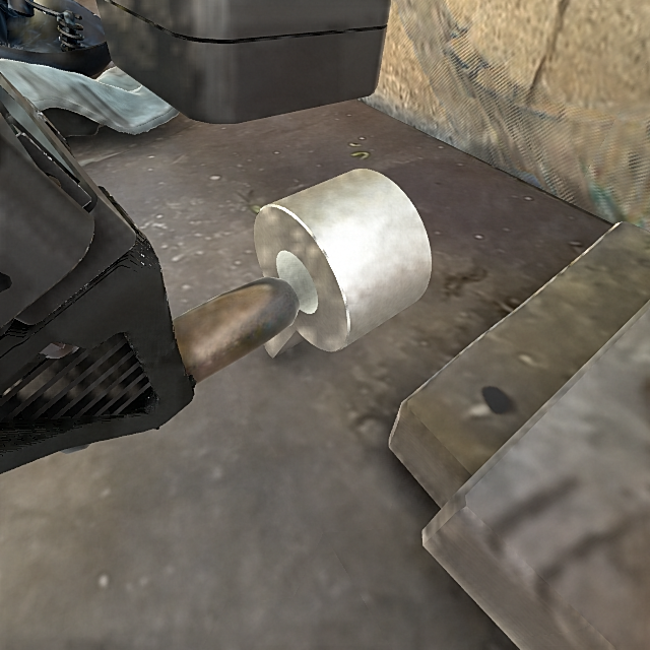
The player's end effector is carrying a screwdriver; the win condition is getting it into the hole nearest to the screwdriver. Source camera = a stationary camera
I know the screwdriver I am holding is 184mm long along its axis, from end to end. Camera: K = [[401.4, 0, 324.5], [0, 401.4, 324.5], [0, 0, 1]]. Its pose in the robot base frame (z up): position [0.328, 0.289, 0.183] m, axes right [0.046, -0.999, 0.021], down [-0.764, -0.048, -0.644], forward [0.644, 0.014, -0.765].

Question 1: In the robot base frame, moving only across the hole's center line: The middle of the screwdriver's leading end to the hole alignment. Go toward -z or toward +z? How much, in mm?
6.4 mm +z
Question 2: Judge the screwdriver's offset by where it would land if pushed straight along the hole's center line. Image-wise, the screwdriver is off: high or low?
Low
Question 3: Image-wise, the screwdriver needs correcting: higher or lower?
Higher
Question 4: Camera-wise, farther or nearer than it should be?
Farther
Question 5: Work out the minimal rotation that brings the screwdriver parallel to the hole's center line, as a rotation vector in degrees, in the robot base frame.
[0, 0, 0]
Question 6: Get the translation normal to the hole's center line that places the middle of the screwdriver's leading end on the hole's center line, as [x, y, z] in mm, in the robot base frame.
[-1.4, -1.2, 6.4]
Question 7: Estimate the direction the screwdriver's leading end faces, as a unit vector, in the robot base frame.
[0.66, -0.75, 0.01]
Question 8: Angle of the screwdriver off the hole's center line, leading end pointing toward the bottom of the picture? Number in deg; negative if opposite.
0
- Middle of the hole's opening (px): (296, 283)
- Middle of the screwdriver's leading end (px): (290, 294)
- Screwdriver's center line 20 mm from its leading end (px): (245, 319)
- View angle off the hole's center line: 66°
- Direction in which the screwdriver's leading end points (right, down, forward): [0.78, -0.47, 0.41]
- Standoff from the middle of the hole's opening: 1.7 mm
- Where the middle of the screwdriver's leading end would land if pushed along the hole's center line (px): (294, 292)
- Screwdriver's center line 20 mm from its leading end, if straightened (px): (245, 318)
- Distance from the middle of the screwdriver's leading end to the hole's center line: 6.7 mm
